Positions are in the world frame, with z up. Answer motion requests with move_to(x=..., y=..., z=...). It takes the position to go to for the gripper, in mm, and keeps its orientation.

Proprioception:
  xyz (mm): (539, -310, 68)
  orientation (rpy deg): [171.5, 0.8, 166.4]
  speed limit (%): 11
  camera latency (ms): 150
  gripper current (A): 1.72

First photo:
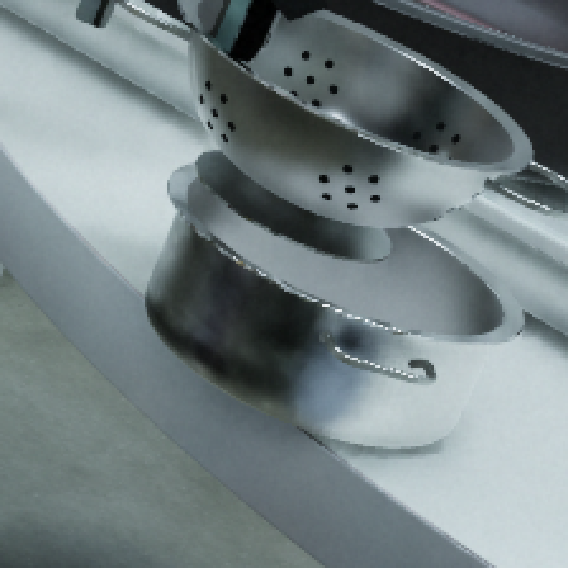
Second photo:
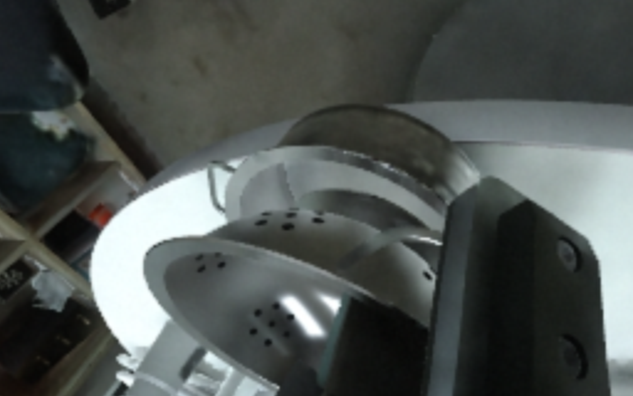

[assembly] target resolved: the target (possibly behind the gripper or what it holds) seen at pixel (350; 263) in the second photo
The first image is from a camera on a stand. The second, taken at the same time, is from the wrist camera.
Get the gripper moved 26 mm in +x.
move_to(x=565, y=-310, z=68)
